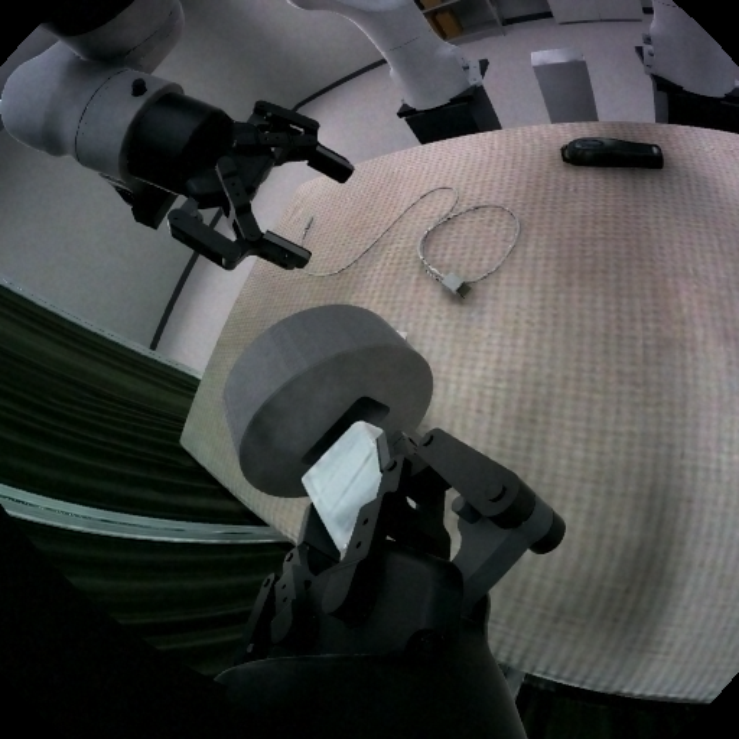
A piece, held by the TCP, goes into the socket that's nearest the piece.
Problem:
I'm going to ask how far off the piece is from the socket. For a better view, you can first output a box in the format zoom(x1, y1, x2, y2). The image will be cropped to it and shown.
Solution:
zoom(230, 330, 420, 520)
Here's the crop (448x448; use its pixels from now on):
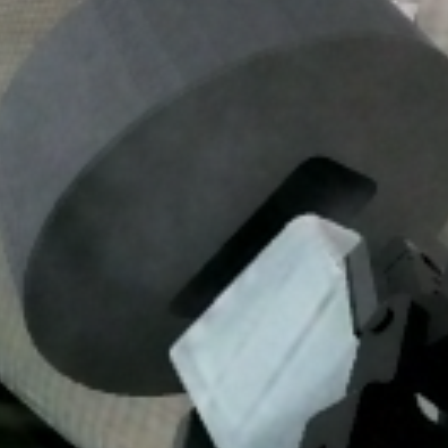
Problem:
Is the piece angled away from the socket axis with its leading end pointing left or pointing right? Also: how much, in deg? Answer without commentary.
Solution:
1° left
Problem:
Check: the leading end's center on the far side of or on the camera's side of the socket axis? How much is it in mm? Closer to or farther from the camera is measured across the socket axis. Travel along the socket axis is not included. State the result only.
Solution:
0 mm
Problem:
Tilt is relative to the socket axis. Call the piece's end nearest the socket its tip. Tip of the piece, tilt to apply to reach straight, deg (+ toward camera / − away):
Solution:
2°
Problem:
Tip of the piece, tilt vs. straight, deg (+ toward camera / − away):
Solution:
-2°
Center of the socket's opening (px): (273, 249)
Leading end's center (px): (263, 294)
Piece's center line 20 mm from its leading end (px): (302, 357)
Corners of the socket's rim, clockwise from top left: (313, 149), (384, 185), (242, 328), (159, 312)
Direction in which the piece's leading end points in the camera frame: [-0.50, -0.58, 0.65]
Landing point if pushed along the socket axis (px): (246, 266)
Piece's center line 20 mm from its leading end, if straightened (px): (302, 358)
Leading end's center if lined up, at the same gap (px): (291, 276)
